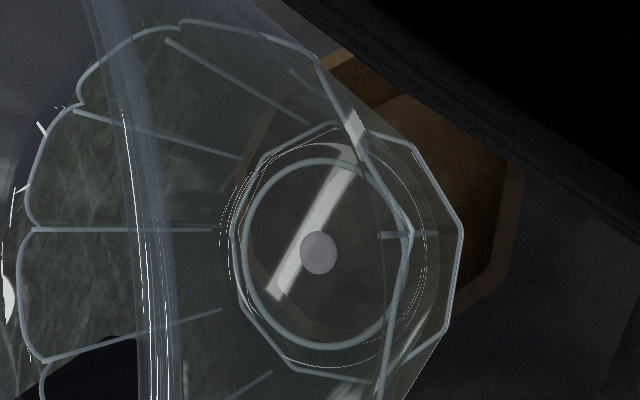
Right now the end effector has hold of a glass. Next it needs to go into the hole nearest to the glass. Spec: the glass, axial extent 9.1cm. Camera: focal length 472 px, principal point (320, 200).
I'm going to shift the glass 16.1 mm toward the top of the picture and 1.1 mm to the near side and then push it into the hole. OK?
No. Tilt the glass's back end 4.3° toward the top of the picture, pivoting on its leading end. Then make that move, and push it straight in.
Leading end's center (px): (333, 250)
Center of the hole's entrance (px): (358, 189)
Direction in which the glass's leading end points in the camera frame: [0.49, 0.03, 0.87]
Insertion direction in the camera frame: [0.47, 0.11, 0.88]
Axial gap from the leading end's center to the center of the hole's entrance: 6.2 mm
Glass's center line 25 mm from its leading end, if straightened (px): (277, 249)
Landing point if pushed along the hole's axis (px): (344, 250)
